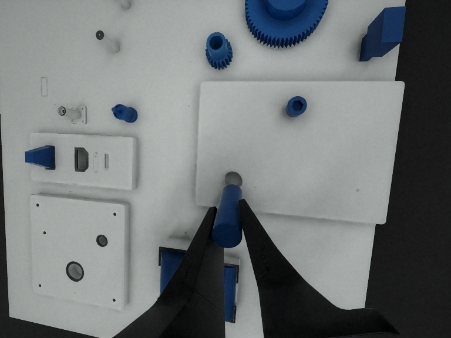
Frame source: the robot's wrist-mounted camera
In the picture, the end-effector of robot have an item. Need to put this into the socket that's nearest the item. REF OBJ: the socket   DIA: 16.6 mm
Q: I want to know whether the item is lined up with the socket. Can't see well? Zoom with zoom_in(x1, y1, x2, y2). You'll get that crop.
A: zoom_in(170, 150, 280, 260)
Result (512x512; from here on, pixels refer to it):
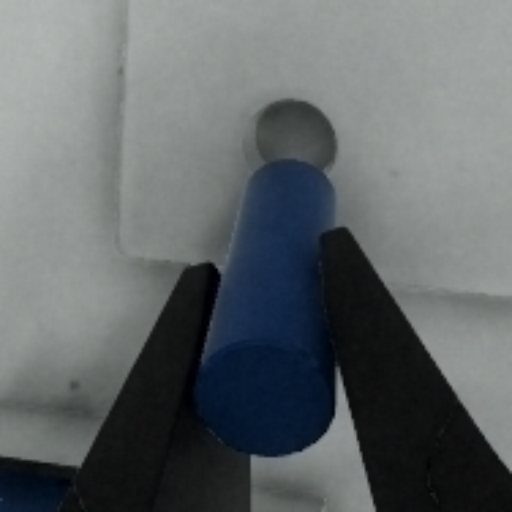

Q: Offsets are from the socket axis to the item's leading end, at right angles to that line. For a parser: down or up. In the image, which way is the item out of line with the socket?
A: down

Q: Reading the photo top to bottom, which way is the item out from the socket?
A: Toward the bottom

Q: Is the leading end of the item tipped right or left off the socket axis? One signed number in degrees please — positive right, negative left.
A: -3

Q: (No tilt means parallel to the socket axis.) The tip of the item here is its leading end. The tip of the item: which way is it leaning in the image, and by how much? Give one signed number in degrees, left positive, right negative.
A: 3°

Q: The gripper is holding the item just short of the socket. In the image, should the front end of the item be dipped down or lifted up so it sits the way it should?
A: down

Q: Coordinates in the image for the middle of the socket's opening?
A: x=289, y=145

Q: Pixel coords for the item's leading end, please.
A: x=289, y=201

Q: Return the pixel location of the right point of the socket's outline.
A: x=336, y=146

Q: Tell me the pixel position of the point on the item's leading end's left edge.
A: x=242, y=200

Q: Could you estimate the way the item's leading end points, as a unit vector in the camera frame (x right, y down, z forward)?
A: [0.10, -0.31, 0.94]

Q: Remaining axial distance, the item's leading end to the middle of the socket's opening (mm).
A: Can't tell exactly from nearly end-on: roughly 3 to 18 mm. A side view would settle it.

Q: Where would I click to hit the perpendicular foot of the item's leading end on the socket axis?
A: x=284, y=153

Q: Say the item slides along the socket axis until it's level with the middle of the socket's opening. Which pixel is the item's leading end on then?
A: x=294, y=191
